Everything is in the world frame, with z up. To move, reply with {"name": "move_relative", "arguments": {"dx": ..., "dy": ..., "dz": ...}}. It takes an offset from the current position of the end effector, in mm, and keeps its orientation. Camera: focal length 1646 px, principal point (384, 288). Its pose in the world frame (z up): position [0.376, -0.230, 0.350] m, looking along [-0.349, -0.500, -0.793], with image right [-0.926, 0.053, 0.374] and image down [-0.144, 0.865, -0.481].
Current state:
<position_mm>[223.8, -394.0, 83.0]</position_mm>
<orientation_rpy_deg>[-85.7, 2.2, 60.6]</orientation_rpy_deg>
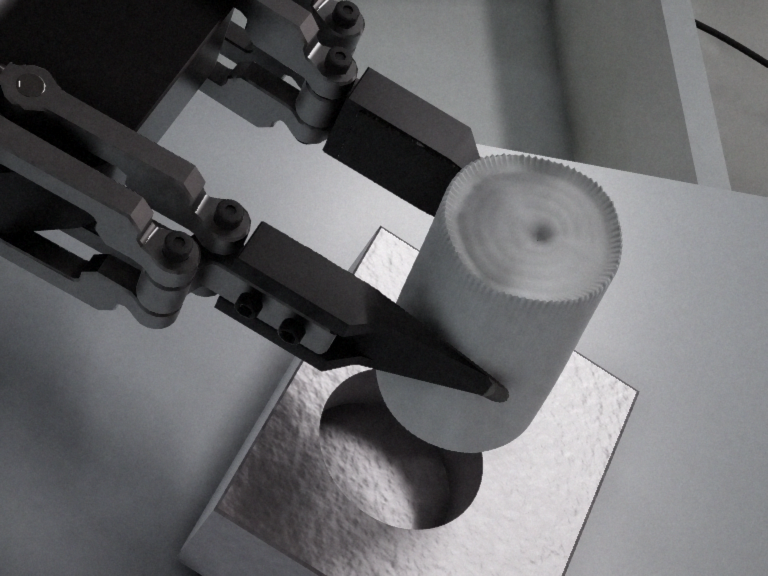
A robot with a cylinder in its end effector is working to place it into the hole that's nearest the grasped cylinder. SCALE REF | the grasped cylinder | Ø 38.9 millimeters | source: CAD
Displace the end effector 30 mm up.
{"name": "move_relative", "arguments": {"dx": 0.0, "dy": 0.0, "dz": 30.0}}
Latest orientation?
[-85.7, 2.2, 60.6]
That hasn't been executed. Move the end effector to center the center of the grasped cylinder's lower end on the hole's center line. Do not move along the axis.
{"name": "move_relative", "arguments": {"dx": 6.0, "dy": 8.6, "dz": 0.0}}
